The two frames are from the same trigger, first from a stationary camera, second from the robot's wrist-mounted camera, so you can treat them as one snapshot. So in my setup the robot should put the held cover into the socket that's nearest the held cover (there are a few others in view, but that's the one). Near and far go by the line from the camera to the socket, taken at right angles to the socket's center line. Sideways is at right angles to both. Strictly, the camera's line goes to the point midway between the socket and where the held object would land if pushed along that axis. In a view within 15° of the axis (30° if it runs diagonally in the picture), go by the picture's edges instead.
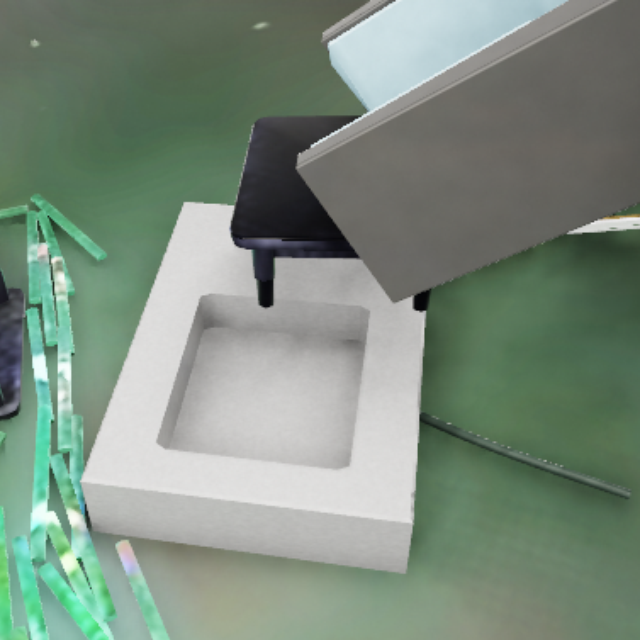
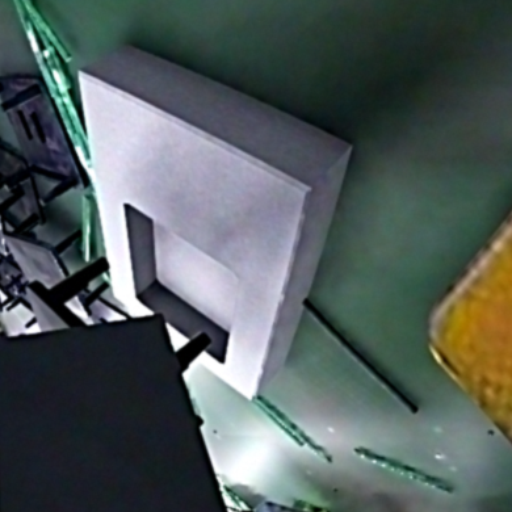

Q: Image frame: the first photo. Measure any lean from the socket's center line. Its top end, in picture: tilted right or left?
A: left
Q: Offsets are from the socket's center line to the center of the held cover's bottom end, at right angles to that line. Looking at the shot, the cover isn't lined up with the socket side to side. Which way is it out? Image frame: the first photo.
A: Right
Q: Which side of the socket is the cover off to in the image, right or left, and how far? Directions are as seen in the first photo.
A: Right, 15.6 mm
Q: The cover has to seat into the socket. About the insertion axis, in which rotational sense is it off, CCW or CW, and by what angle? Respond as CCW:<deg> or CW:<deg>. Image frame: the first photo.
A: CCW:3
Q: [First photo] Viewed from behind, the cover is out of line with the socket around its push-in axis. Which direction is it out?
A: Counterclockwise
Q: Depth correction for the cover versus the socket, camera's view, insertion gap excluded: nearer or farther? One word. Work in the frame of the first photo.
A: nearer
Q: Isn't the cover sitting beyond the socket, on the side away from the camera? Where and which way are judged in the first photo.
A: Yes
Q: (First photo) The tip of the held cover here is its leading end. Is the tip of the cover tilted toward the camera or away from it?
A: toward
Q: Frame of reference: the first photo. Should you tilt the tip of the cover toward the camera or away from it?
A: away
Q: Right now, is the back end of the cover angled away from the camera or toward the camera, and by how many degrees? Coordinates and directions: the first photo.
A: Away from the camera, 3 degrees
